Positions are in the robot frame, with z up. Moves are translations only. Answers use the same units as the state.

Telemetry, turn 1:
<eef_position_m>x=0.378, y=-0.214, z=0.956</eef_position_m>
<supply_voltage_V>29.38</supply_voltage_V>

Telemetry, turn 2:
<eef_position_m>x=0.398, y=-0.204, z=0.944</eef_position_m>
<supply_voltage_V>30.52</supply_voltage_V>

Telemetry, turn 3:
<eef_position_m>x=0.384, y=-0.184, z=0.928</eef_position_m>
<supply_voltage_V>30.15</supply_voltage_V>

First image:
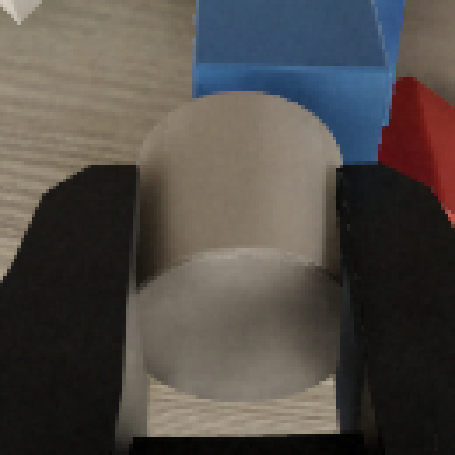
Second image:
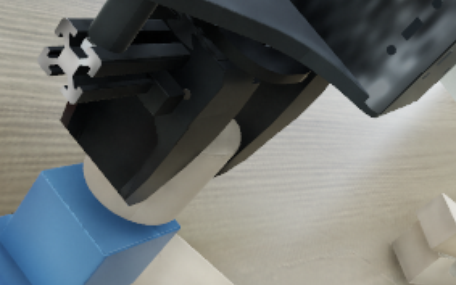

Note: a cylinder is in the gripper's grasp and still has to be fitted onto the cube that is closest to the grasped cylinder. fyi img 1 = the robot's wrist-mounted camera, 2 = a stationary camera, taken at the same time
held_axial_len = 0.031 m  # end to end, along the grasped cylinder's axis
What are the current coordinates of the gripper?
x=0.384, y=-0.184, z=0.928
